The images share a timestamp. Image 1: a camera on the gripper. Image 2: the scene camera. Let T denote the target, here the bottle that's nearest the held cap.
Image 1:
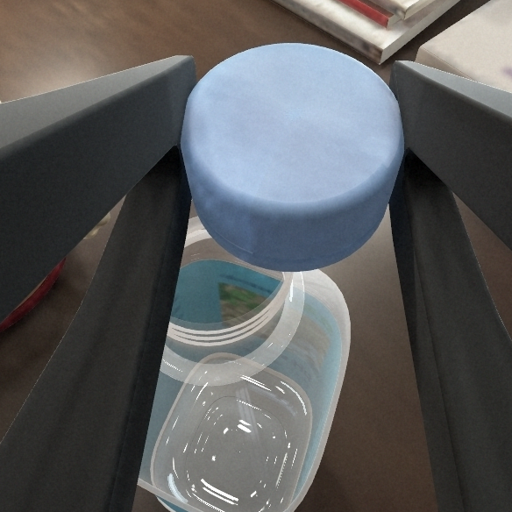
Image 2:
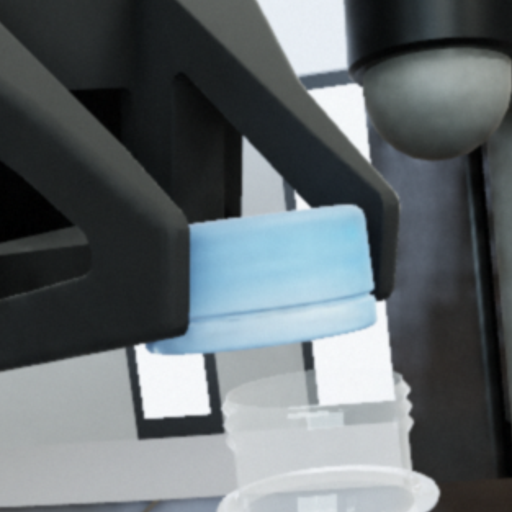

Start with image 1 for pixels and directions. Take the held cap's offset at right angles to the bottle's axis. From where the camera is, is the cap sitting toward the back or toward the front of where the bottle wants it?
back

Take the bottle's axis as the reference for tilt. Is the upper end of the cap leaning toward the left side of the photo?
Yes

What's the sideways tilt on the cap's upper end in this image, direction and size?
Left, 2°

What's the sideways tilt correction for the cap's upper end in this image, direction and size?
Right, 2°

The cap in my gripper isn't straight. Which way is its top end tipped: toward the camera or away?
Toward the camera.

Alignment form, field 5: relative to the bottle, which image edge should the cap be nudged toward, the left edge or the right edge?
Left edge
